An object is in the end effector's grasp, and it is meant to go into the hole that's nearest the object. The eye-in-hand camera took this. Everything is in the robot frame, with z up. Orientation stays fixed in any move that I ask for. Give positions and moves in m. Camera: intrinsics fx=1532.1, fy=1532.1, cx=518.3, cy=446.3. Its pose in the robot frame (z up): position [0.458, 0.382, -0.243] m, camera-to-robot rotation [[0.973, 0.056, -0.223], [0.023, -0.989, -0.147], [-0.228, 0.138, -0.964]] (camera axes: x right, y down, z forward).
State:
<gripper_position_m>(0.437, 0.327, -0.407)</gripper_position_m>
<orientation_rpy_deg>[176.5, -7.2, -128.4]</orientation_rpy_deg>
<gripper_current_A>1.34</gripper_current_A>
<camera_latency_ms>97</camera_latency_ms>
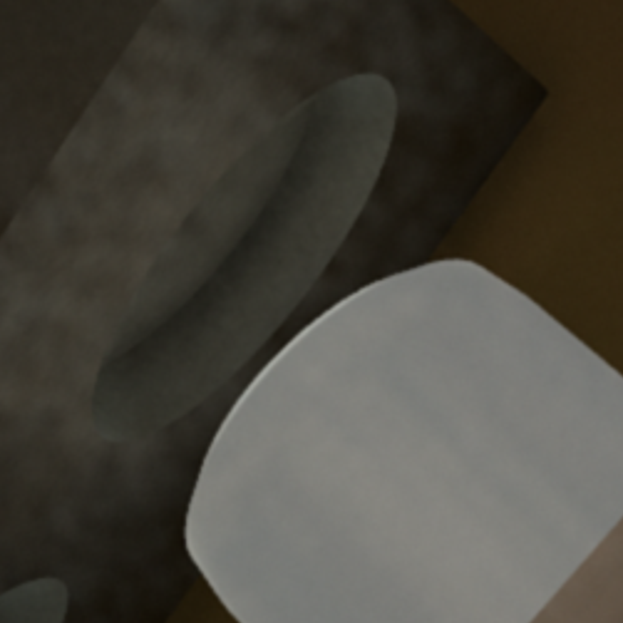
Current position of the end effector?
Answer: (0.437, 0.327, -0.407)
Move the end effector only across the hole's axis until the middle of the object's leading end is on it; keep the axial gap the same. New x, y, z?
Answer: (0.443, 0.335, -0.400)
